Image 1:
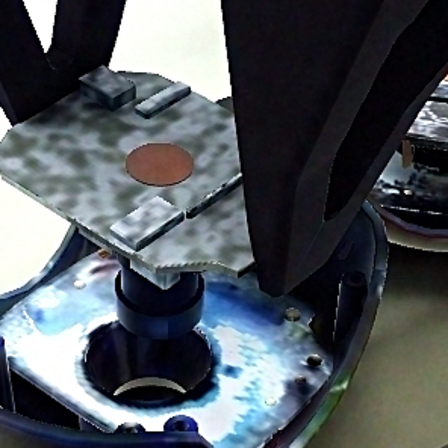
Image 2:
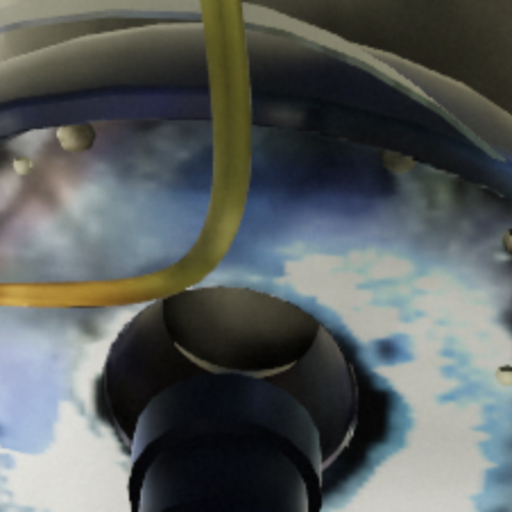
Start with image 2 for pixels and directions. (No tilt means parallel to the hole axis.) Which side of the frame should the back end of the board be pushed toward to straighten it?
Left
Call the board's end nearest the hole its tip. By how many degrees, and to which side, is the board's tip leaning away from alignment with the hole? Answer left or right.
3.6 degrees, left
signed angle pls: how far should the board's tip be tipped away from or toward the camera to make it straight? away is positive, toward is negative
+2.0°
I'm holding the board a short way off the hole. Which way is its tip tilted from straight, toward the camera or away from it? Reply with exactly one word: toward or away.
toward
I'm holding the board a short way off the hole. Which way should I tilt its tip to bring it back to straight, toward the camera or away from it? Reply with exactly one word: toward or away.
away
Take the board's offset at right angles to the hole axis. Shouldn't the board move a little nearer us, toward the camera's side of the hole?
No
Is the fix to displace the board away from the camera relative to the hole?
Yes
